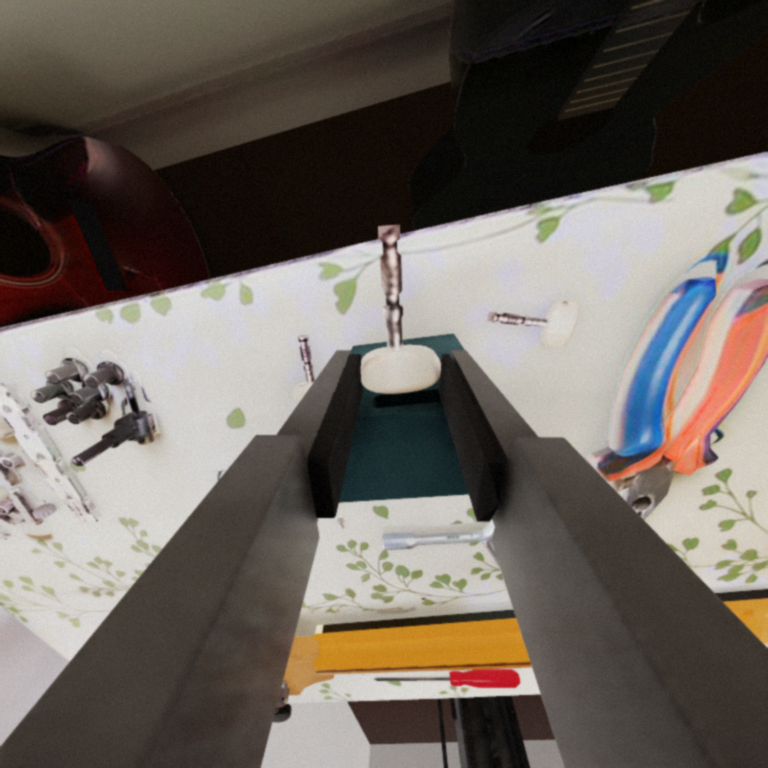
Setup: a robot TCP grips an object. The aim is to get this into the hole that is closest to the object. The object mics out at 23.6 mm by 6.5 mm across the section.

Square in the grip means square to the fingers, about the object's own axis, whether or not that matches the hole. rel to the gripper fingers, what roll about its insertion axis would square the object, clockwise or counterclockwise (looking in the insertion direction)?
clockwise

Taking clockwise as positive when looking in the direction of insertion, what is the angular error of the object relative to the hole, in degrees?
-7.1°

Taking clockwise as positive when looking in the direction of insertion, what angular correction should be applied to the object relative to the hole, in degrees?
7.1°

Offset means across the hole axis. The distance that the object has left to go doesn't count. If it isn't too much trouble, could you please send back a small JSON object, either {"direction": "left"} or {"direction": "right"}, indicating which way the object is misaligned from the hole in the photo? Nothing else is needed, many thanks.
{"direction": "left"}

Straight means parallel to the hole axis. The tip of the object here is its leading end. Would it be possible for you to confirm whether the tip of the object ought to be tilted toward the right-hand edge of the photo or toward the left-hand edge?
It ought to be tilted toward the right-hand edge.

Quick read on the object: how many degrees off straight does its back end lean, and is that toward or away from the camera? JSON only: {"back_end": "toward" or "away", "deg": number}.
{"back_end": "toward", "deg": 5.1}

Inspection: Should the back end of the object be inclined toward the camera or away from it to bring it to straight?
The back end should be inclined 5.1° away from the camera.

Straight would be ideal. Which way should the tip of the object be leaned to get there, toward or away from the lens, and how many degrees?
Toward the lens, 5.1°
